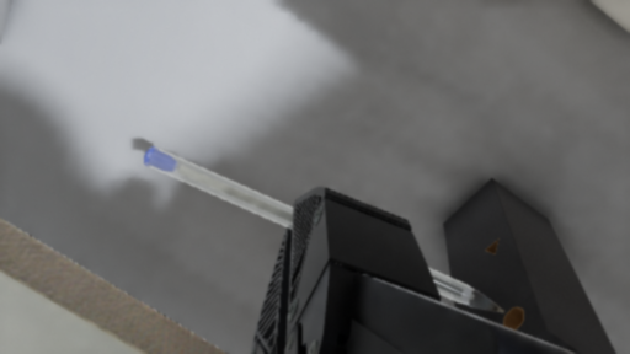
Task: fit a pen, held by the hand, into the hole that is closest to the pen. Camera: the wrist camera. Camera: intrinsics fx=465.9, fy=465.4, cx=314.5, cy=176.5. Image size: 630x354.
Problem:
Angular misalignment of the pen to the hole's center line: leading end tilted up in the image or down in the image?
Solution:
Up
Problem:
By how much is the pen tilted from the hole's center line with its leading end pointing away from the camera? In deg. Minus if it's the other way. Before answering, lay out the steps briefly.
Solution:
If it were straight, the pen would be seen about 55° from end-on
It's seen about 62° from end-on
Its back end leans 62 - 55 = 7° farther from the camera, so its leading end points closer to the camera
Answer: -7
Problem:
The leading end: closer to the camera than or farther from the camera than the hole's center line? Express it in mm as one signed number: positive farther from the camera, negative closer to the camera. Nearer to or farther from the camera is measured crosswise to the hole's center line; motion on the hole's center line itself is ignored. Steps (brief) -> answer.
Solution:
Leading end at (503, 311), hole at (513, 319)
Gap along the axis ≈ 2.2 mm
Pushed straight in, it lands at (507, 314)
Its miss has a component of 7.5 px farther from the camera
Scale that way ≈ 1.79 px/mm
Offset = 7.5 / 1.79 = 4.2 mm
Answer: +4.2
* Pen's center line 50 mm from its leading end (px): (381, 257)
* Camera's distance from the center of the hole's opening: 19.2 cm
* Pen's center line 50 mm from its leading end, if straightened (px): (397, 239)
